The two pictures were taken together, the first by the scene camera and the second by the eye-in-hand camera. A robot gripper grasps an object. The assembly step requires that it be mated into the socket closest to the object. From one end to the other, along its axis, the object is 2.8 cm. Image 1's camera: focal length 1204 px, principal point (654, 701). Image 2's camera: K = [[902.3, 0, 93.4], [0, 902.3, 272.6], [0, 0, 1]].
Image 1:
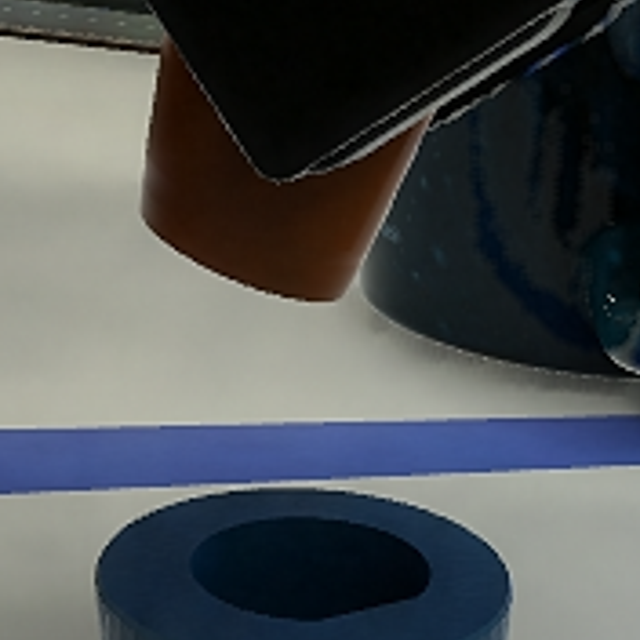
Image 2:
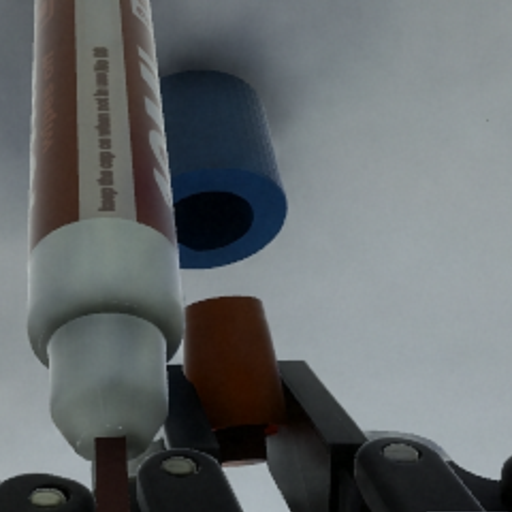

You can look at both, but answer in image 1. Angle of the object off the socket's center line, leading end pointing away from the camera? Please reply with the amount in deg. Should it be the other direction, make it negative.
6

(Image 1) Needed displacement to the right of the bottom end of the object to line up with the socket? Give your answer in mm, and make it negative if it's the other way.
5

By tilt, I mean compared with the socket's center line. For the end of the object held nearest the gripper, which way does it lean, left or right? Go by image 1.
right

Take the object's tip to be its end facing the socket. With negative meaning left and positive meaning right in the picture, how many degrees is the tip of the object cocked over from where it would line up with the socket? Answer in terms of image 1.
-17°
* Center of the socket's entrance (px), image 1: (313, 565)
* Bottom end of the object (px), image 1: (247, 249)
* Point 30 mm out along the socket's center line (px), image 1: (319, 176)
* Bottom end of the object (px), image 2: (222, 307)
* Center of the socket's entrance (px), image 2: (207, 222)
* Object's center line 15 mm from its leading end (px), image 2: (232, 388)
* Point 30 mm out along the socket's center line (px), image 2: (228, 347)
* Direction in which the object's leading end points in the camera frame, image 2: [-0.07, -0.94, 0.32]
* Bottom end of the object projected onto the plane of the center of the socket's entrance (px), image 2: (205, 206)
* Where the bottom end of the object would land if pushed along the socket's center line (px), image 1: (252, 558)
